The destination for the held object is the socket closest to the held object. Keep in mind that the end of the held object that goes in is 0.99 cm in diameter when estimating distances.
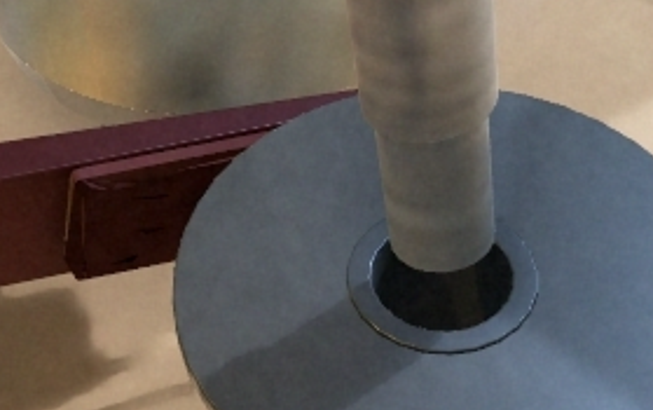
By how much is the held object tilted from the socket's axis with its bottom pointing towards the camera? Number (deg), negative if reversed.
6
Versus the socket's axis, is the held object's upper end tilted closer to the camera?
No
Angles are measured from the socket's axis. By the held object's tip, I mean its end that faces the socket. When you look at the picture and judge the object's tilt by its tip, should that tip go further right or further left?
The tip should go further left.
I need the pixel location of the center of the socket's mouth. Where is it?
(440, 275)
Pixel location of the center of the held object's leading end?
(442, 242)
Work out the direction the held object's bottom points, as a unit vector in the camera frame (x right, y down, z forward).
[0.28, 0.68, 0.67]
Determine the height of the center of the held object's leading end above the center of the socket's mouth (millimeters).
6
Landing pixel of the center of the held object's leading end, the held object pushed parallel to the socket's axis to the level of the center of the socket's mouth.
(439, 275)
